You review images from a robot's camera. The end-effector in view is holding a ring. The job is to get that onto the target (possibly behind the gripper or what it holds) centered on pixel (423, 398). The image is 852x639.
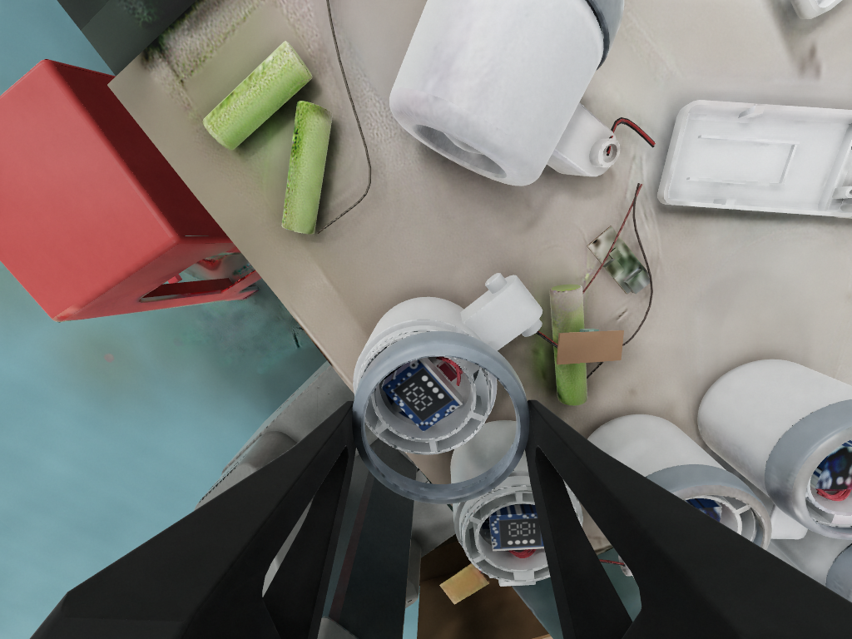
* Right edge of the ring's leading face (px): (525, 417)
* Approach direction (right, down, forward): [0.03, -0.28, 0.96]
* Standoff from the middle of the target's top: 0.96 cm
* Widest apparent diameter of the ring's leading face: 170 px
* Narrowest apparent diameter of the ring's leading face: 156 px
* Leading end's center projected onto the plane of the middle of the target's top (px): (439, 399)
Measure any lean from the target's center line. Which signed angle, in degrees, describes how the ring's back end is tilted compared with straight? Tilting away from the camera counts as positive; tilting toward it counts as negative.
-4.2°
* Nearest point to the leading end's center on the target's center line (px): (422, 412)
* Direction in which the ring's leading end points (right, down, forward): [0.03, -0.21, 0.98]
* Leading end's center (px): (439, 413)
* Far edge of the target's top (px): (421, 456)
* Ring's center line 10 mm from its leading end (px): (440, 428)
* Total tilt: 4.2°
